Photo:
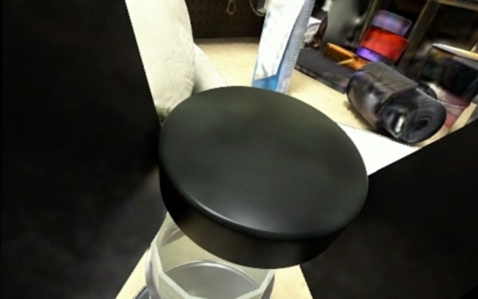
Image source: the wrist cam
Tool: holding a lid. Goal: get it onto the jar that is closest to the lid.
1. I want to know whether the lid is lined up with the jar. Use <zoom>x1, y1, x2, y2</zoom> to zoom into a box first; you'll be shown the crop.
<zoom>70, 9, 360, 299</zoom>
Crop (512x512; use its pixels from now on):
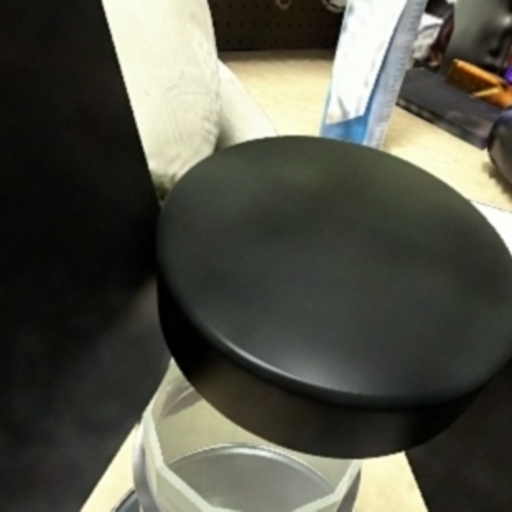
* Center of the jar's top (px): (261, 403)
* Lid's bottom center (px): (326, 293)
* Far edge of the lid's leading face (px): (346, 200)
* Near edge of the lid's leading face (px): (290, 451)
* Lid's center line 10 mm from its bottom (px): (342, 247)
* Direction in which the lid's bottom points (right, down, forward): [-0.18, 0.71, 0.68]
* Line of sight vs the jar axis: 36°
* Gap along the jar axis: 31.7 mm
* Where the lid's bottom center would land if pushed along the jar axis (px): (290, 414)
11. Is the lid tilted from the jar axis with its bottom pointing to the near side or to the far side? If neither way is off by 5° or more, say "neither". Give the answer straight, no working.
Far side
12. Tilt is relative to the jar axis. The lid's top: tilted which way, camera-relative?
Toward the camera.
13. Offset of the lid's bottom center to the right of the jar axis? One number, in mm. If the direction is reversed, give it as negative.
5.9
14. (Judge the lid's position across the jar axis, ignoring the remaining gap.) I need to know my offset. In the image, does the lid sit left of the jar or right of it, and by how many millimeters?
Right of it, 5.9 mm
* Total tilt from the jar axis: 8°
